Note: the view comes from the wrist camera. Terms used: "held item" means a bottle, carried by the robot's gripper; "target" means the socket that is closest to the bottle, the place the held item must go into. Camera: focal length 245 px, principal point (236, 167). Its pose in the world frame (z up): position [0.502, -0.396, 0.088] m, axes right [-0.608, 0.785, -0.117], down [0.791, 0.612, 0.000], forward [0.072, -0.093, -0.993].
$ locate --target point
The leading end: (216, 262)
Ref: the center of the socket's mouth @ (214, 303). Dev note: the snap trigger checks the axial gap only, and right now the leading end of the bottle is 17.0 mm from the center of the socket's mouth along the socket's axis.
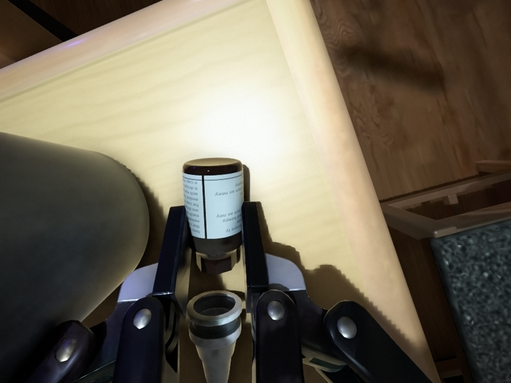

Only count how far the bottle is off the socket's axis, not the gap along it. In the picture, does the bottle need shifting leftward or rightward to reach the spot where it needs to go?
It needs shifting leftward.
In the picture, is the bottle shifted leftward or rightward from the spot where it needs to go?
It's shifted rightward.
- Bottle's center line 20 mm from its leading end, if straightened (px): (215, 219)
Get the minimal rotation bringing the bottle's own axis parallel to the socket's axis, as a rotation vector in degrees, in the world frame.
[7, -8, 2]
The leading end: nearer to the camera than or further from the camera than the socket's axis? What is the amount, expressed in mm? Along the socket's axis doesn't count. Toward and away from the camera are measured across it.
2.7 mm further
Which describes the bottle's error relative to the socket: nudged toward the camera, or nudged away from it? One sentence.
It's nudged away from the camera.
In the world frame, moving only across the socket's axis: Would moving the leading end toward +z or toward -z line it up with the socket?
+z
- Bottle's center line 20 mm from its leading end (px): (215, 221)
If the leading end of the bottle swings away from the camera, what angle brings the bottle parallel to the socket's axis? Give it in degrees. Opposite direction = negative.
-11.1
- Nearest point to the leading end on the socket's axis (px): (212, 265)
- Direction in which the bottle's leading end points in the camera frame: [0.03, 0.98, 0.18]
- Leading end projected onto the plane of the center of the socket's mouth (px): (218, 300)
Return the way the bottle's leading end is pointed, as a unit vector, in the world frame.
[0.77, 0.61, -0.18]
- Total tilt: 11.2°
